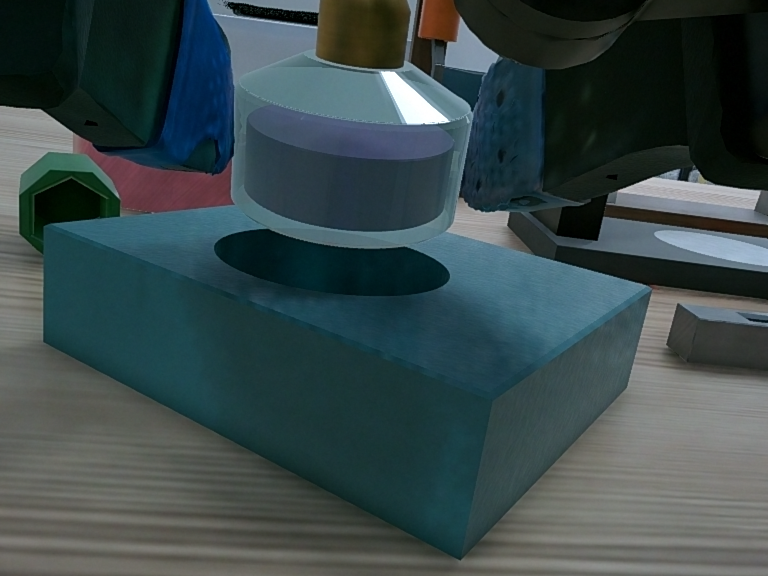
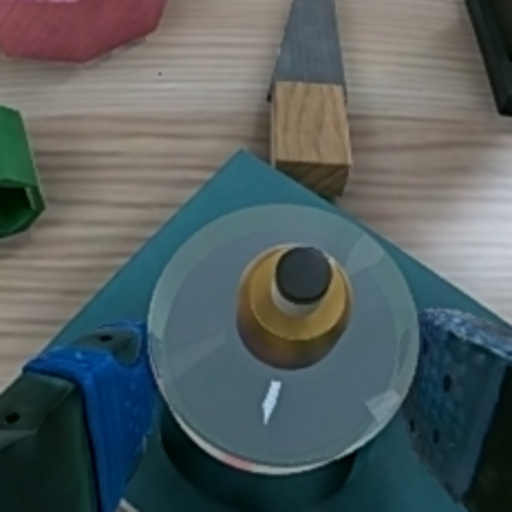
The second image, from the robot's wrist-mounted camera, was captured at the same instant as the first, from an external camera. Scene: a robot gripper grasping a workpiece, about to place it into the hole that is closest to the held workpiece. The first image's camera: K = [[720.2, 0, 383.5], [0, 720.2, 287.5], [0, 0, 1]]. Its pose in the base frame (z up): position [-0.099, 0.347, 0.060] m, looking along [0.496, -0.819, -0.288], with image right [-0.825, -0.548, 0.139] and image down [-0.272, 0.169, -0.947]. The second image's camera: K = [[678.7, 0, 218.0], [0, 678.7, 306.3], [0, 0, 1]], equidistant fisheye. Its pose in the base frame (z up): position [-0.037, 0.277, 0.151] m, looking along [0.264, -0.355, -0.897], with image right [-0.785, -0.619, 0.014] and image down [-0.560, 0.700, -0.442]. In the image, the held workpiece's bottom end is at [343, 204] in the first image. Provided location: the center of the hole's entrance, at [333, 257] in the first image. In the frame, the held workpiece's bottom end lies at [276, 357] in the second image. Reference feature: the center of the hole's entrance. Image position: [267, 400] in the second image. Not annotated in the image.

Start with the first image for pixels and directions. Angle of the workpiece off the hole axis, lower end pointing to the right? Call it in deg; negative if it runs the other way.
0.9
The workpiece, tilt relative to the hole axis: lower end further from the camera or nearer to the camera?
further
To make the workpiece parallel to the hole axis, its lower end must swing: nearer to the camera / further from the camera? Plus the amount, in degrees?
nearer, 9.7°
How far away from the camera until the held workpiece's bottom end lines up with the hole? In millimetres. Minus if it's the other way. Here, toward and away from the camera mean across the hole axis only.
-5
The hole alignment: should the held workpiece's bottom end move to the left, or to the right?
left
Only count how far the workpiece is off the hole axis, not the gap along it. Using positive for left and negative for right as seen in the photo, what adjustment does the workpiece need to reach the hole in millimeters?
+1 mm
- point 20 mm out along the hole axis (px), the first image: [346, 154]
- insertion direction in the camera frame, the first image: [-0.14, 0.95, 0.29]
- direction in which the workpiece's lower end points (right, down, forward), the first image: [-0.13, 0.89, 0.45]
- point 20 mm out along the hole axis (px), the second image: [277, 363]
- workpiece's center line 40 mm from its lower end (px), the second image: [297, 291]
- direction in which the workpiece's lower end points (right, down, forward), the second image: [0.01, 0.29, 0.96]
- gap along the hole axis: 10 mm
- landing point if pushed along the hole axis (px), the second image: [271, 375]
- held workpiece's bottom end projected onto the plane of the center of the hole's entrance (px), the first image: [338, 251]
